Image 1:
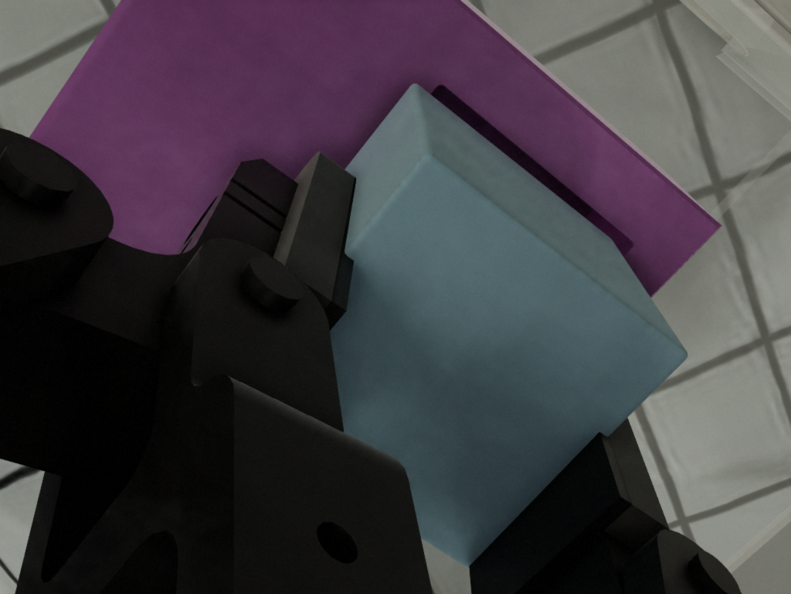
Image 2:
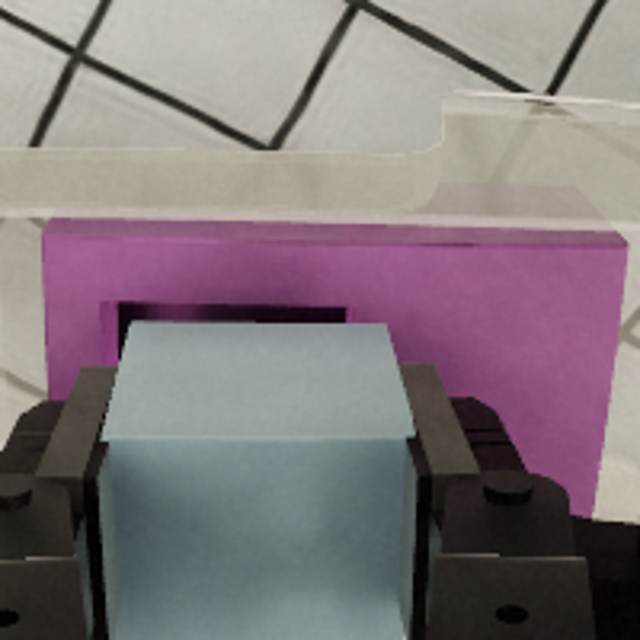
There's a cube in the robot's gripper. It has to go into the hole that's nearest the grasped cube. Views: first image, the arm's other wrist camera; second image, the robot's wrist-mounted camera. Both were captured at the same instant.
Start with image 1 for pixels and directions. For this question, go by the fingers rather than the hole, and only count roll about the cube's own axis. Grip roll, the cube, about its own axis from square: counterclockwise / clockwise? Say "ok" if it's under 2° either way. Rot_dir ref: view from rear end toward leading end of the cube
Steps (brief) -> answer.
Across its leading end, its midline runs from (356, 351) to (517, 163)
Square in the fingers, that would run from (357, 352) to (515, 161)
So it's rolled about 1° clockwise
So: ok

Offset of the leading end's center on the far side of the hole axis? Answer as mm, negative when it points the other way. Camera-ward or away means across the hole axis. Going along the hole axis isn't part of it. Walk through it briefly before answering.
Image 1: leading end at (433, 260), hole at (455, 263)
Image 2: leading end at (257, 435), hole at (227, 421)
Let g be the gap along the axis, d the offset away from image 1's camera, and s the offset to the right in image 1
s ≈ -2.9 mm
In image 1 it looks -1.0 mm out along the axis: 0.37 g + 0.93 d + 0.03 s = -1.0
In image 2 it looks 1.8 mm out along the axis: 0.45 g - 0.53 d + 0.72 s = 1.8
Solving: g = 5.1 mm, d = -3.0 mm
So: -3.0

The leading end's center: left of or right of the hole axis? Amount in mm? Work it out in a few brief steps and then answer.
Leading end at (433, 260), hole at (455, 263)
Gap along the axis ≈ 5.1 mm
Pushed straight in, it lands at (431, 247)
Its miss has a component of 20.7 px left
Scale that way ≈ 7.01 px/mm
Offset = 20.7 / 7.01 = 3.0 mm
So: 3.0 mm left

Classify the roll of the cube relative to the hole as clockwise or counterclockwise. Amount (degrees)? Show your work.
Across its leading end, its midline runs from (356, 351) to (517, 163)
Matched to the hole, that would run from (355, 350) to (518, 164)
So it's rolled about 1° counterclockwise
So: 1° counterclockwise

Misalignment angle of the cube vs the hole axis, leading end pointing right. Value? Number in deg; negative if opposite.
+1

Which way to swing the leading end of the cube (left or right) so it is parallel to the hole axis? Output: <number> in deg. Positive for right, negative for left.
-1
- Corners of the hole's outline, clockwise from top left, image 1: (440, 82), (635, 243), (468, 419), (276, 282)
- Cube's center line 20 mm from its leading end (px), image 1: (443, 322)
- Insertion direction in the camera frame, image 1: [-0.03, -0.40, 0.92]
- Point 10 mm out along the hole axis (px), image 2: (226, 453)
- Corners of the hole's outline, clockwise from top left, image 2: (99, 300), (360, 306), (347, 529), (106, 523)
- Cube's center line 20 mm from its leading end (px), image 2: (258, 507)
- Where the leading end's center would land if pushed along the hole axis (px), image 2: (257, 419)
